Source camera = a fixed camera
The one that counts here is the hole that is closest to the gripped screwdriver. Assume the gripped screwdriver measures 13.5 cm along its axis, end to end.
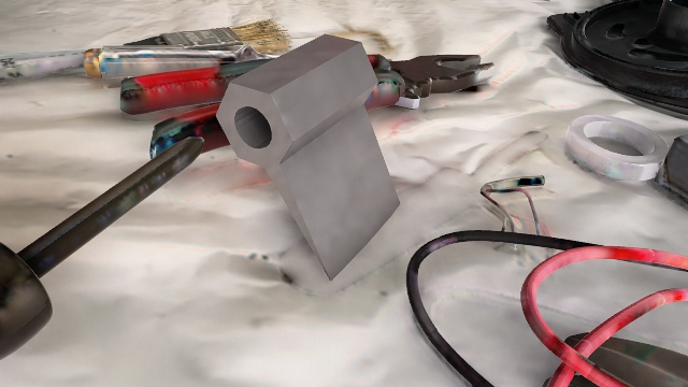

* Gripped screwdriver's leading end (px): [202, 139]
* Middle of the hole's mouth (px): [252, 128]
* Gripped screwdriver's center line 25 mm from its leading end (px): [123, 196]
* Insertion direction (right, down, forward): [0.52, -0.48, 0.71]
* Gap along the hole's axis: 15.9 mm
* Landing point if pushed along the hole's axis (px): [245, 114]

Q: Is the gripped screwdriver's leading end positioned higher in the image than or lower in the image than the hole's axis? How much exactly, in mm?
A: 3.8 mm higher

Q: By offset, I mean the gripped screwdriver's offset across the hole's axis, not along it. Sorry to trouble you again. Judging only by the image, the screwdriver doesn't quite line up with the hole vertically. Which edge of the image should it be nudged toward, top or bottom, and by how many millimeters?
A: Bottom, 3.8 mm

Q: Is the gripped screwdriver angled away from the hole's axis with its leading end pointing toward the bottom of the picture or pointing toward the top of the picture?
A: Up
